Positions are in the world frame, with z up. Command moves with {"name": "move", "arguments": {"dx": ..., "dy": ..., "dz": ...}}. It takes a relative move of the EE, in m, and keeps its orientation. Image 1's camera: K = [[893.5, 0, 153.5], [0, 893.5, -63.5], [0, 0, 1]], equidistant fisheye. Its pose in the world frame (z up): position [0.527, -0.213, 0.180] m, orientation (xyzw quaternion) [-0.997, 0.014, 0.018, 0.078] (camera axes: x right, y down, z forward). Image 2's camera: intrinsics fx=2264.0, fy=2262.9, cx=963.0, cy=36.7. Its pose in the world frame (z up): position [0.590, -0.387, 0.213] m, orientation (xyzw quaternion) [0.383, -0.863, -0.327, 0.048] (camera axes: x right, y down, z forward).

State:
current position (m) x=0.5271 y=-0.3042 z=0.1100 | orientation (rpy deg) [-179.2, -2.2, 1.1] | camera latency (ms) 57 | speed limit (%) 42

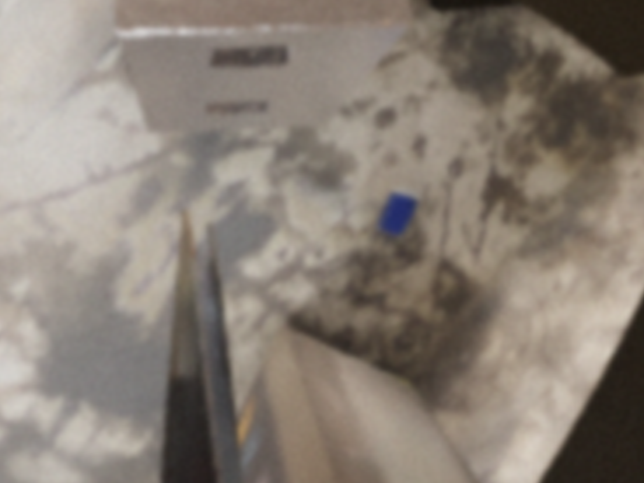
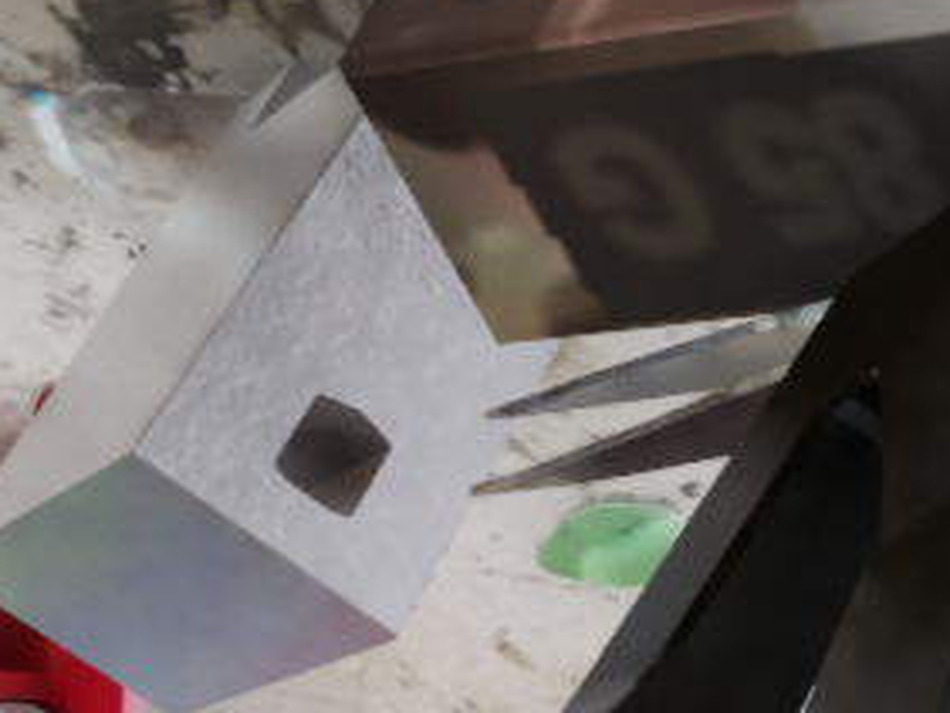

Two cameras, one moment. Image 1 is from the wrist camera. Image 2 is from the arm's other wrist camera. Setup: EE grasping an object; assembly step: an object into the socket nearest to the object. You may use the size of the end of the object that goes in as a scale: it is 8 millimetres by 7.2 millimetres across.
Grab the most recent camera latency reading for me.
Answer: 57 ms
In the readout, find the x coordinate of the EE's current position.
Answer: 0.5271
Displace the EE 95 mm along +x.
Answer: {"name": "move", "arguments": {"dx": 0.0950, "dy": 0.0000, "dz": 0.0000}}
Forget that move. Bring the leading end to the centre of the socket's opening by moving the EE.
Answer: {"name": "move", "arguments": {"dx": 0.0067, "dy": 0.0173, "dz": -0.0041}}
